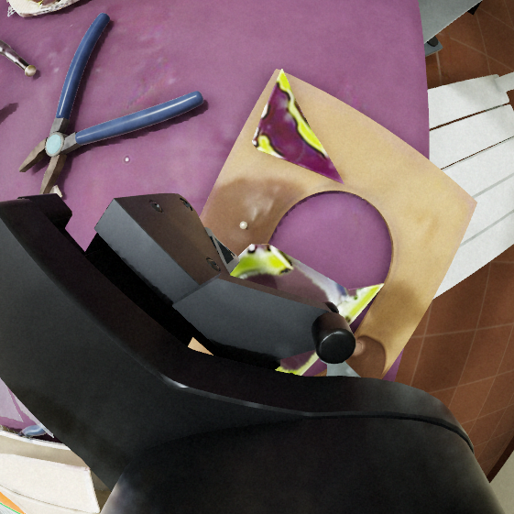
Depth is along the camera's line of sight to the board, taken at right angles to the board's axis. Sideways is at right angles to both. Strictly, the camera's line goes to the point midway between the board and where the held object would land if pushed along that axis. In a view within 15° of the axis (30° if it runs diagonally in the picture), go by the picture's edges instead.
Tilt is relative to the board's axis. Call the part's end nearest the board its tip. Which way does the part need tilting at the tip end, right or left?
Right
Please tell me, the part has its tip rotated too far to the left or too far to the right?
Too far to the left.
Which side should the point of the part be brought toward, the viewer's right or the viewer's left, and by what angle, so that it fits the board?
The viewer's right, 8°
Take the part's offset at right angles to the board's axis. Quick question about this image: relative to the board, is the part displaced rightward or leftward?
It's displaced leftward.
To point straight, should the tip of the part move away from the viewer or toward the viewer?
toward
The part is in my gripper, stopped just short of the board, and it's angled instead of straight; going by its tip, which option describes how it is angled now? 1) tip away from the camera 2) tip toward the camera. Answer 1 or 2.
1
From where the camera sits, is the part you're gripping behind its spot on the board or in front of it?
In front
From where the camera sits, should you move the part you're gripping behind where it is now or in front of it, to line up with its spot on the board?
Behind
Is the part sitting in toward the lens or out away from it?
in
